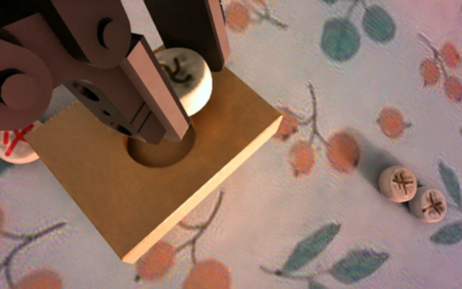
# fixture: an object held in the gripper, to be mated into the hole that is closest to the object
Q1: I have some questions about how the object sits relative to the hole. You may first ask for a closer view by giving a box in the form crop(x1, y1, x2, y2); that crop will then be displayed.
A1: crop(90, 0, 320, 230)
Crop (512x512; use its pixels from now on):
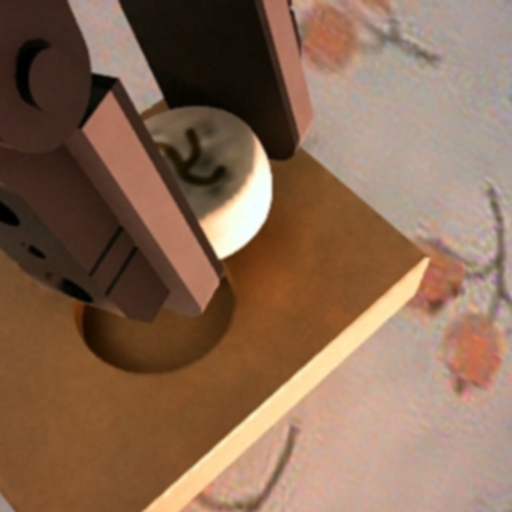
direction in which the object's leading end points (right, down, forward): [0.14, 0.48, 0.87]
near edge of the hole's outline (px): (171, 371)
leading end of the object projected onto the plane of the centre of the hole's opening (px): (207, 255)
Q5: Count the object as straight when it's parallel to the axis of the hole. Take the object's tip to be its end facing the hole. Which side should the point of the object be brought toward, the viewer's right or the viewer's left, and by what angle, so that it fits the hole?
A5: The viewer's left, 10°
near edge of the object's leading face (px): (214, 265)
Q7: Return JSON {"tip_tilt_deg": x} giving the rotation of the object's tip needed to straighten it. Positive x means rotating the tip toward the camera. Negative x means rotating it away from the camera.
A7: {"tip_tilt_deg": -8}
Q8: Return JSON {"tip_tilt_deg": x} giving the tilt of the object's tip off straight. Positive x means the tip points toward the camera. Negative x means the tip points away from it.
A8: {"tip_tilt_deg": 8}
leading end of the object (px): (199, 206)
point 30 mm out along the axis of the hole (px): (118, 195)
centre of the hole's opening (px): (155, 298)
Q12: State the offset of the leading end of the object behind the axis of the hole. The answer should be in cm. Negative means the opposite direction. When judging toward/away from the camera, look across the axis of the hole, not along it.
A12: 0.60
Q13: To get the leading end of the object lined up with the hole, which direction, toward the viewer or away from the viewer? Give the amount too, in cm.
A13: 0.60 cm toward
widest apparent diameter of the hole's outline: 163 px
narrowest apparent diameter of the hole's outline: 141 px
